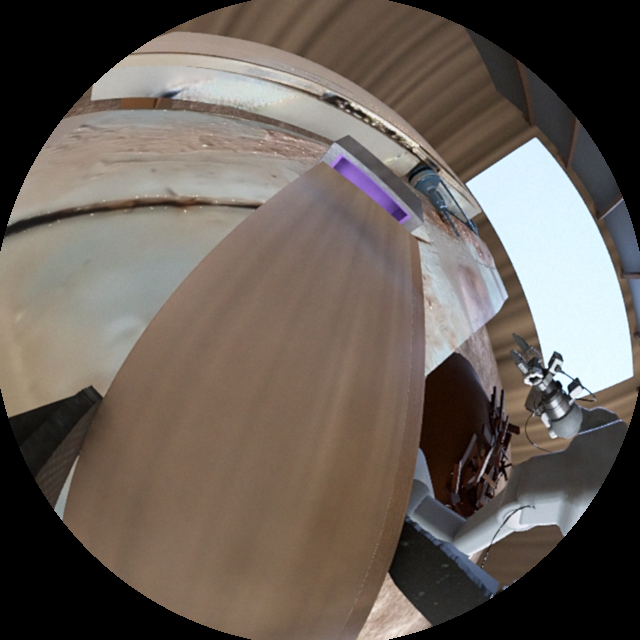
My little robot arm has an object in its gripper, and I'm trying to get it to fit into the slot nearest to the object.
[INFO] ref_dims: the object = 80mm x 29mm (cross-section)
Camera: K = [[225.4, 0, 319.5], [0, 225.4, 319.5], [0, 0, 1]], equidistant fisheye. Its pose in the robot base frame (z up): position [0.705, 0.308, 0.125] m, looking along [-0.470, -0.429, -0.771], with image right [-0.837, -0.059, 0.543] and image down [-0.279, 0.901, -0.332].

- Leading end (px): [360, 214]
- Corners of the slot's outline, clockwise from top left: [342, 156], [407, 215], [386, 231], [323, 178]
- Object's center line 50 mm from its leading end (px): [345, 255]
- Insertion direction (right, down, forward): [0.31, -0.77, 0.55]
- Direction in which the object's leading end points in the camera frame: [0.27, -0.75, 0.60]
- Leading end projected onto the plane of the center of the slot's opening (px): [373, 183]
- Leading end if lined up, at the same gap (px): [351, 230]

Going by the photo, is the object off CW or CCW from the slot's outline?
It's off 2.0° CCW.

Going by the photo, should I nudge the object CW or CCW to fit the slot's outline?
Nudge it 2.0° CW.

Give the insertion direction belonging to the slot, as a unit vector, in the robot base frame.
[-0.30, -0.95, 0.00]

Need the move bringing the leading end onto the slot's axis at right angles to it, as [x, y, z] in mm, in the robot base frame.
[-3.6, 1.1, -13.8]

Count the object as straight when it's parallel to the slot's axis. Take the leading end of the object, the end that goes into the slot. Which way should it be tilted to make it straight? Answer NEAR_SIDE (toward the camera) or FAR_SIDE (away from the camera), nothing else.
NEAR_SIDE

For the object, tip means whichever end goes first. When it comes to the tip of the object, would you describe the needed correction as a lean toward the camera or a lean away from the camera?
Toward

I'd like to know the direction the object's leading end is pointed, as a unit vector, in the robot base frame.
[-0.30, -0.95, -0.07]

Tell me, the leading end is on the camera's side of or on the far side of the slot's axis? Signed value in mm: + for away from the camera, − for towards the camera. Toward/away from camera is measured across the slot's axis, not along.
-14.2

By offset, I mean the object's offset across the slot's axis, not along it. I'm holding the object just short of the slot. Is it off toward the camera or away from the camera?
It's off toward the camera.

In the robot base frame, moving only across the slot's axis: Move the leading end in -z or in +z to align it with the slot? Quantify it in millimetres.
-z, 13.8 mm

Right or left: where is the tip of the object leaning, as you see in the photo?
left

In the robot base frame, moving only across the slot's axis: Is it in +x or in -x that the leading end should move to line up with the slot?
-x
